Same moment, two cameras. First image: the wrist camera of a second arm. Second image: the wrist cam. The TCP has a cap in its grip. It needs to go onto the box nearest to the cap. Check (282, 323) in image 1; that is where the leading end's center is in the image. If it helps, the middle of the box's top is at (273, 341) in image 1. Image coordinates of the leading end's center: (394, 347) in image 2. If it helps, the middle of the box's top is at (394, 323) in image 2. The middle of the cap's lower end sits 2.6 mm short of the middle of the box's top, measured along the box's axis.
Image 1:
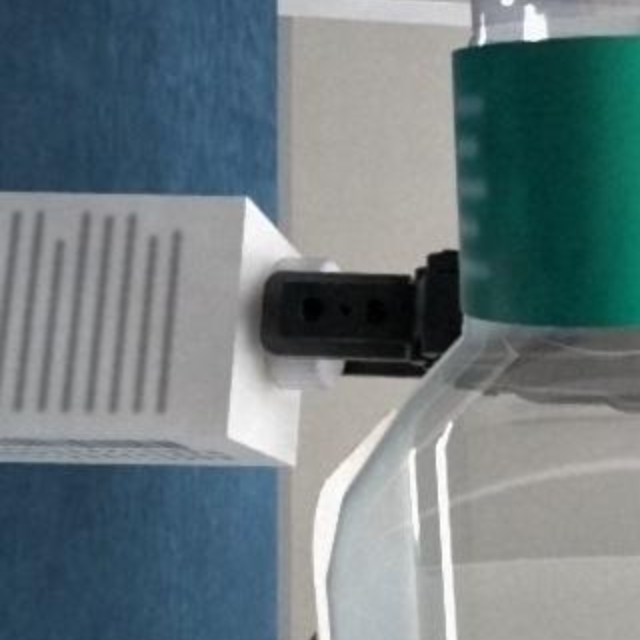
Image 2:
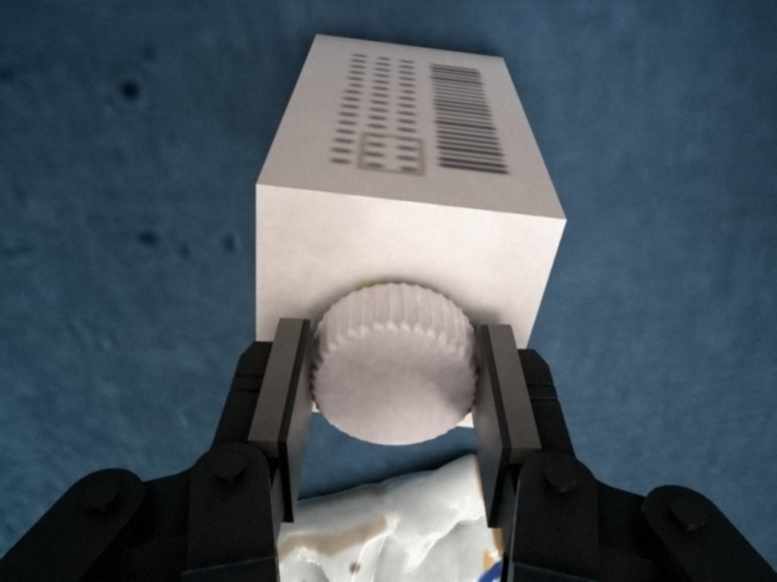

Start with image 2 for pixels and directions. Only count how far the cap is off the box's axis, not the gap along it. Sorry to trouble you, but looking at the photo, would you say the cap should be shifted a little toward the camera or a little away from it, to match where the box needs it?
toward
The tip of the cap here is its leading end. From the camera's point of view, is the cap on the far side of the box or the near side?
The far side
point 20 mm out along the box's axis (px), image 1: (345, 343)
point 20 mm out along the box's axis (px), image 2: (392, 385)
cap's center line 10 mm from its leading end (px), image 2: (394, 378)
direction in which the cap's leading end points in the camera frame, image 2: [0.01, -0.58, 0.81]
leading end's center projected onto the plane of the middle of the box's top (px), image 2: (394, 340)
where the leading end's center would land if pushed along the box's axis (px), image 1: (273, 323)
